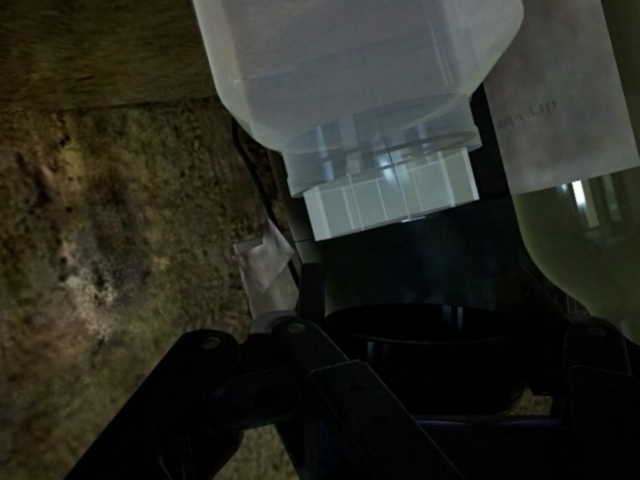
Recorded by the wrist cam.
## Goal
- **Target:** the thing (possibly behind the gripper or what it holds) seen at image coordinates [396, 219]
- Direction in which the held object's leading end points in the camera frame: [-0.01, -1.00, -0.06]
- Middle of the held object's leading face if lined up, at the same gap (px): x=421, y=314
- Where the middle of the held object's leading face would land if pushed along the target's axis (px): x=394, y=220
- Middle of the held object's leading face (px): x=420, y=319
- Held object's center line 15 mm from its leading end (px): x=420, y=372
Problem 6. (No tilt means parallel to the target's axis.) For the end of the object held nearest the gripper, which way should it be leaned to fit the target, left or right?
right
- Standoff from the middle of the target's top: 28.7 mm
